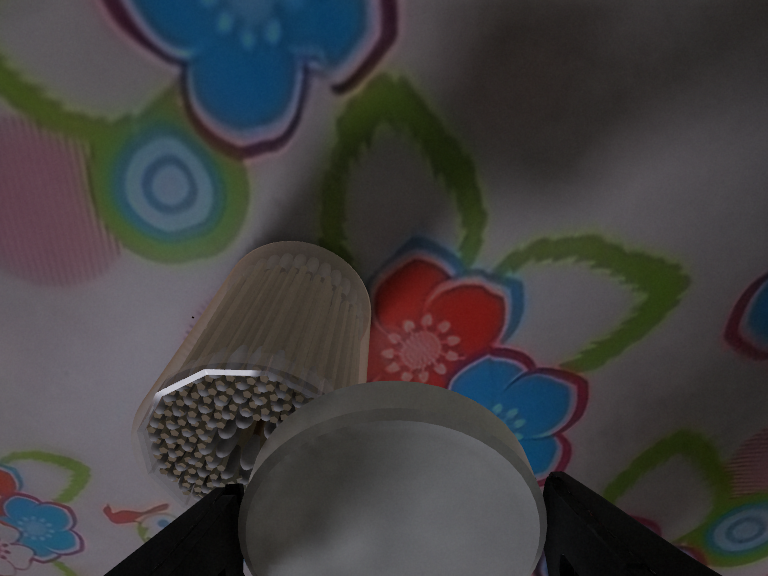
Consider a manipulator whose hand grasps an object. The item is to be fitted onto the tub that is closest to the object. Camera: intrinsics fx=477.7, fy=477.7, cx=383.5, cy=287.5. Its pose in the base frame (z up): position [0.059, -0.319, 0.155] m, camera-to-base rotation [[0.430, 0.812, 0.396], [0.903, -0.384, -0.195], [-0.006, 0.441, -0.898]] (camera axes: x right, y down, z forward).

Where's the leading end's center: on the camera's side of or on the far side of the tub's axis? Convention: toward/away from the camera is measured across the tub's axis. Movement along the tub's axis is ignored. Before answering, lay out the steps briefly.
Leading end at (392, 502), tub at (247, 456)
Gap along the axis ≈ 18.0 mm
Pushed straight on, it lands at (391, 435)
Its miss has a component of 41.5 px towards the camera
Scale that way ≈ 3.23 px/mm
Offset = 41.5 / 3.23 = 12.8 mm
Answer: camera's side
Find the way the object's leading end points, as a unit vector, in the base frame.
[0.07, -0.06, -1.00]
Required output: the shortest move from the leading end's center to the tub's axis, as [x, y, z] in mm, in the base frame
[-8.7, -33.4, 0.0]
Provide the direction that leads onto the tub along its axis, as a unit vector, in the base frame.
[0.00, 0.00, -1.00]
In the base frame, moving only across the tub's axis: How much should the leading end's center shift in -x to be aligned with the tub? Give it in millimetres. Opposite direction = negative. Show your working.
Move right ≈ -32.1 mm, along [0.59, 0.81, 0.00]
Move away from the camera ≈ 12.8 mm, along [0.81, -0.59, 0.00]
x: -32.1 × 0.59 + 12.8 × 0.81 = -8.6 mm
Answer: 8.6
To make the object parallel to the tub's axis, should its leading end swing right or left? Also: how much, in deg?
0°
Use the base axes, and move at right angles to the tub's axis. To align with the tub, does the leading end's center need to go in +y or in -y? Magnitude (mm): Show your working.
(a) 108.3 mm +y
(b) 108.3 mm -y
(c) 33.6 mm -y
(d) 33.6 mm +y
Move right ≈ -32.1 mm, along [0.59, 0.81, 0.00]
Move away from the camera ≈ 12.8 mm, along [0.81, -0.59, 0.00]
y: -32.1 × 0.81 + 12.8 × -0.59 = -33.6 mm
Answer: c
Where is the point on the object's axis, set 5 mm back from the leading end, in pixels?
(393, 523)
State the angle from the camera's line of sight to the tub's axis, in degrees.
48°
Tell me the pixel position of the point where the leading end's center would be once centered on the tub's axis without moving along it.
(223, 524)
